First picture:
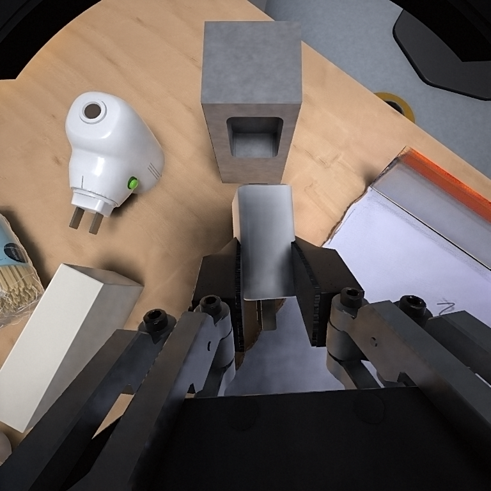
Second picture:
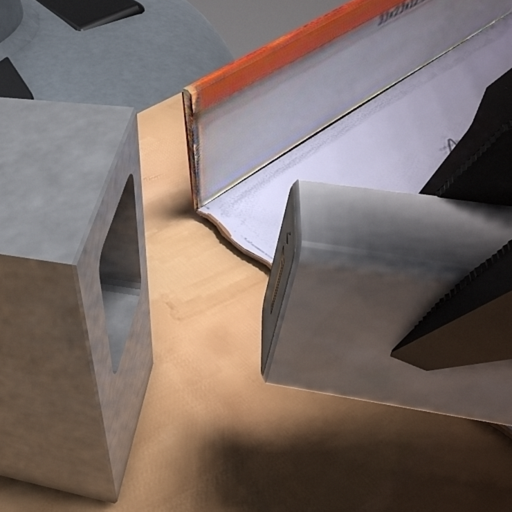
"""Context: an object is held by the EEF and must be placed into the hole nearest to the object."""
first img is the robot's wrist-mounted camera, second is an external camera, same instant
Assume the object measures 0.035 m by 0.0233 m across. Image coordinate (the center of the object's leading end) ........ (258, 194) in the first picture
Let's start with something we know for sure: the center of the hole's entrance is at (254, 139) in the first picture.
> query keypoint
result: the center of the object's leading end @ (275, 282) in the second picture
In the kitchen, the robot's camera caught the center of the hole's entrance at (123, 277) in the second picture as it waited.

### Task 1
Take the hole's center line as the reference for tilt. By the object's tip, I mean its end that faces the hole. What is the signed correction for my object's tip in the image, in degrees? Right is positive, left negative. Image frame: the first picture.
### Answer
4°

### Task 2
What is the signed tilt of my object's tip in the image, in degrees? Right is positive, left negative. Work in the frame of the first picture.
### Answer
-4°

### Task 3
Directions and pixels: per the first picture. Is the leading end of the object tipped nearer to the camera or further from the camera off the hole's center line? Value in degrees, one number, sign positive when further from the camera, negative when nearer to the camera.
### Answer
-5

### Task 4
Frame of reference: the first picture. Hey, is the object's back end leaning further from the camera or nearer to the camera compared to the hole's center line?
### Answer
Further

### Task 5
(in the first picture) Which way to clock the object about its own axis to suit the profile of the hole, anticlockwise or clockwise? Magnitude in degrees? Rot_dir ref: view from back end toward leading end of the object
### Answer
8 deg anticlockwise

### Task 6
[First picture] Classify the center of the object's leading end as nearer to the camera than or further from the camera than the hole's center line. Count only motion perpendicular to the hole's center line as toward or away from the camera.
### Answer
Nearer

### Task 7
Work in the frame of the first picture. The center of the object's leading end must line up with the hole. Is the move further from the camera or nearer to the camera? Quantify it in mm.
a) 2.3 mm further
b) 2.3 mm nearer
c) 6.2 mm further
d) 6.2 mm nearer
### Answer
a

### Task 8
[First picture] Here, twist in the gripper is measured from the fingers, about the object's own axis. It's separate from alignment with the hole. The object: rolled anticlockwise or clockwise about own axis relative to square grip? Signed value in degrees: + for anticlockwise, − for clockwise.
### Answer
-8

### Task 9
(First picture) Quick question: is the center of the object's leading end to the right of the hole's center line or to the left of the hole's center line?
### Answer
Right
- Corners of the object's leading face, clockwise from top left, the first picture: (237, 183), (293, 182), (274, 202), (231, 203)
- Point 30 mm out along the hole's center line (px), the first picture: (253, 197)
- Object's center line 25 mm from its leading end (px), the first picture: (261, 246)
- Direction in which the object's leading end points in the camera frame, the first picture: [-0.06, -1.00, 0.08]
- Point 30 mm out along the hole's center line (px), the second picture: (277, 300)
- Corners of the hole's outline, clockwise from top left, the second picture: (132, 165), (141, 289), (114, 381), (97, 261)
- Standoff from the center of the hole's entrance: 29.1 mm
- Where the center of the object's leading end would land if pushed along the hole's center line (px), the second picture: (125, 260)
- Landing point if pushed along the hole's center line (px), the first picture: (259, 137)
